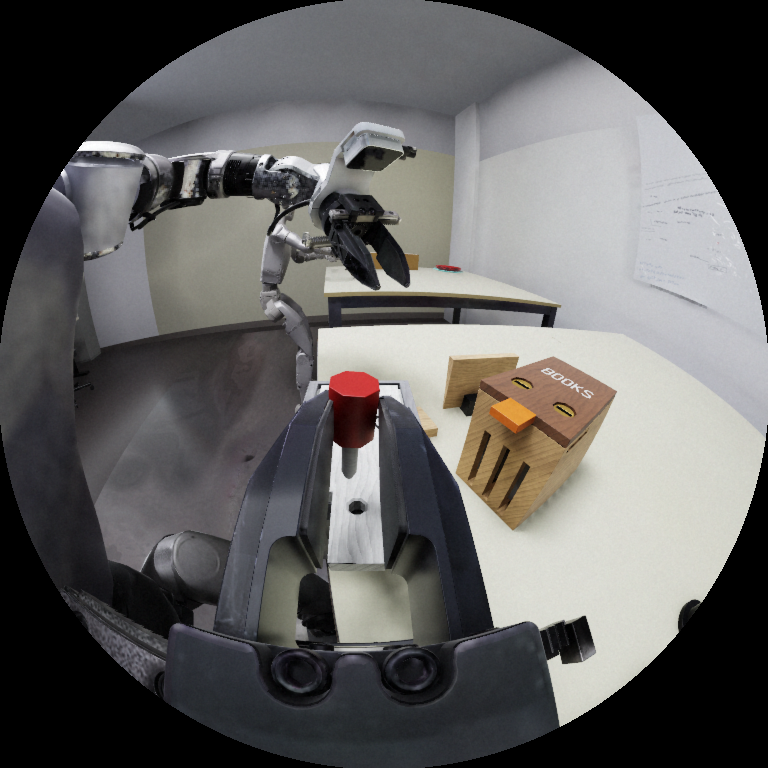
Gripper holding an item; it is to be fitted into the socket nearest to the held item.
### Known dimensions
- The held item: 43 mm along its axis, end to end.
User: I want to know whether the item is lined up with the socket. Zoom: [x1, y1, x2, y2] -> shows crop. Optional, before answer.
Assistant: [300, 420, 420, 540]
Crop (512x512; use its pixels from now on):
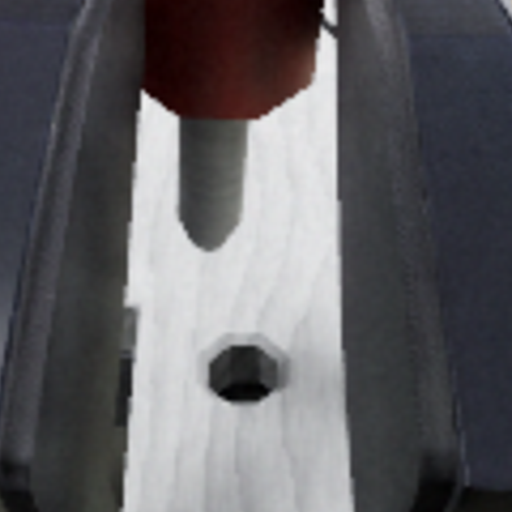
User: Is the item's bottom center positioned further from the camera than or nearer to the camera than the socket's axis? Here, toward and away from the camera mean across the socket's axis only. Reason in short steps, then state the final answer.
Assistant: Bottom at [208, 240], socket at [242, 369]
Gap along the axis ≈ 15.7 mm
Pushed straight in, it lands at [216, 336]
Its miss has a component of 34.1 px further from the camera
Scale that way ≈ 7.88 px/mm
Offset = 34.1 / 7.88 = 4.3 mm
Answer: further
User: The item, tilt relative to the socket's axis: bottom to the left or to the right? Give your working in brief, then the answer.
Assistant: Bottom at [208, 240]
20 mm back along its center line: [216, 84]
If it were straight, that would be at [195, 83]
The difference has a component of 21.0 px to the right
At about 12.22 px/mm, that's 21.0 / 12.22 = 1.7 mm
Its back end leans asin(1.7 / 20) = 5° that way, so its bottom points to the left
Answer: left
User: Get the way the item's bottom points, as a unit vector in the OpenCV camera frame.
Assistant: [-0.12, 0.86, 0.49]
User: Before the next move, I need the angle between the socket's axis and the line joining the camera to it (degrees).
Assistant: 34°
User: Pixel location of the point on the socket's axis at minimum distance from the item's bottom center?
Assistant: [236, 274]
